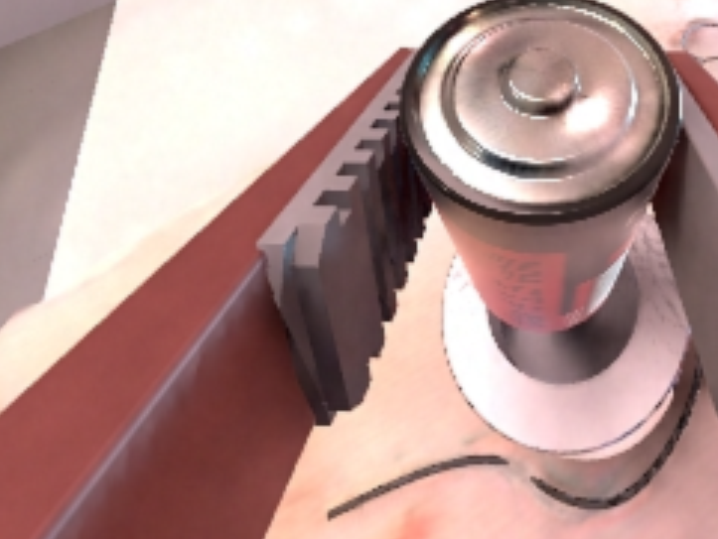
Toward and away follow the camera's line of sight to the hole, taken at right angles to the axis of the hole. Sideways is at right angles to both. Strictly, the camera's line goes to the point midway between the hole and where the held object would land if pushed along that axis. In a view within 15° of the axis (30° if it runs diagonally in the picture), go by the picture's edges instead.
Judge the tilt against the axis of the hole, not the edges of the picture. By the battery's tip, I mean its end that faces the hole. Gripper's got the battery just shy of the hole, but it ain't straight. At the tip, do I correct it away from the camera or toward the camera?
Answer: Toward

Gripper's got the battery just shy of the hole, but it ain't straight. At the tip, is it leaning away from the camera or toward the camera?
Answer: Away

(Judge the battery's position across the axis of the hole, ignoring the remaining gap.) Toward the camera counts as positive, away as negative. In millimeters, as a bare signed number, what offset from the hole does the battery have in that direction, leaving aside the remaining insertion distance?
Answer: -5.4

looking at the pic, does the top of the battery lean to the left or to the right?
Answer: right
